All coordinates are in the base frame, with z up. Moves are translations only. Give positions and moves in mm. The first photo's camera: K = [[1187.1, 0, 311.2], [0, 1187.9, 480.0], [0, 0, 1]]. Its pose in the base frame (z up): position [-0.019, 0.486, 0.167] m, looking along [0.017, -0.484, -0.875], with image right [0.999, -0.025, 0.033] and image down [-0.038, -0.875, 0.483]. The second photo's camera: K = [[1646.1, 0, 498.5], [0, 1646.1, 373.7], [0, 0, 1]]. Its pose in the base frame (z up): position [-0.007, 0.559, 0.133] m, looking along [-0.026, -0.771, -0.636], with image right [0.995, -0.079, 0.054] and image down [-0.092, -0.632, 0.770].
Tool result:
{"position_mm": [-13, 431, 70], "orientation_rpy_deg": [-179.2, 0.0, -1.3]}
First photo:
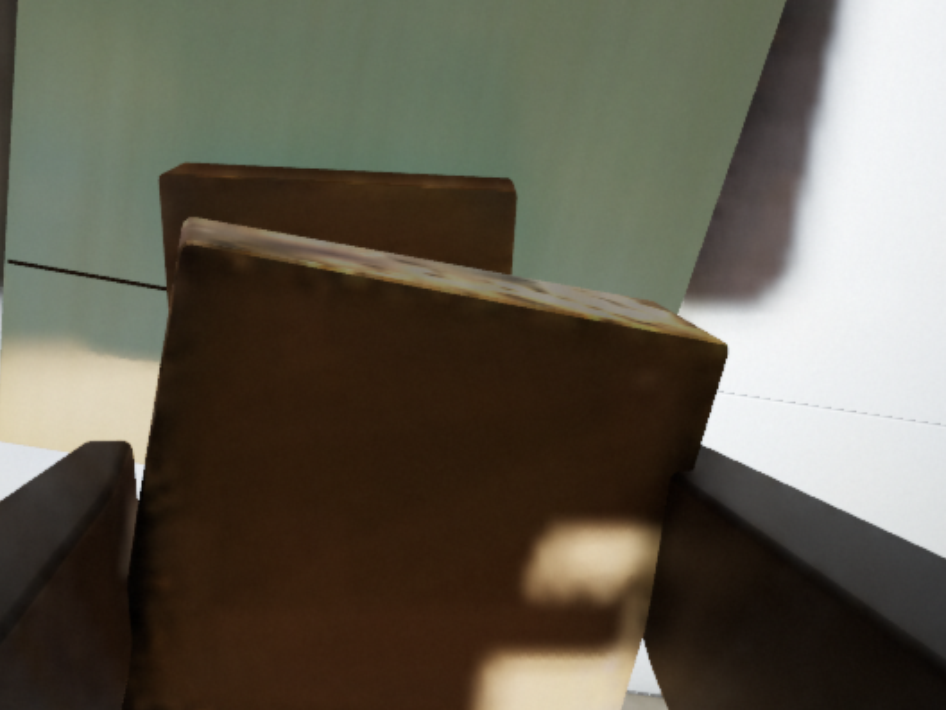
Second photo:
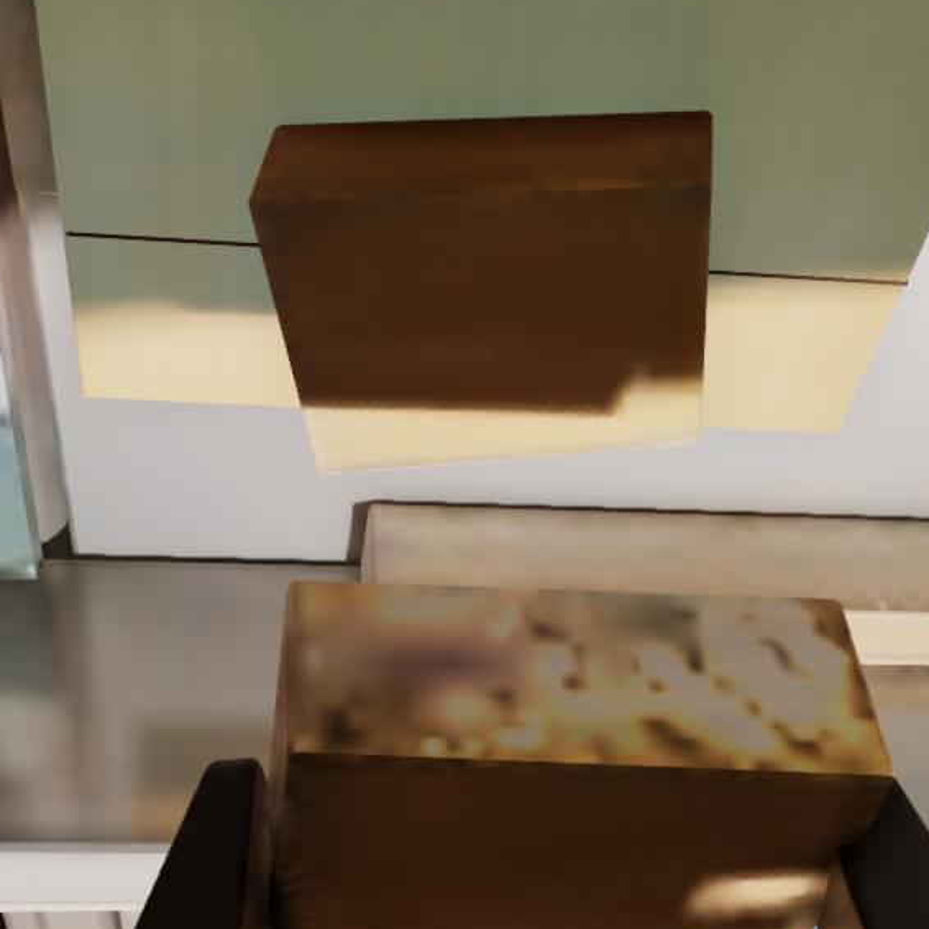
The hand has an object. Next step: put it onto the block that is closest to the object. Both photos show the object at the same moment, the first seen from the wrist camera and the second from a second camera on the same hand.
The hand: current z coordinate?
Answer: 70

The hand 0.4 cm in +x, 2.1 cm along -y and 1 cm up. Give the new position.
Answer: [-9, 410, 80]
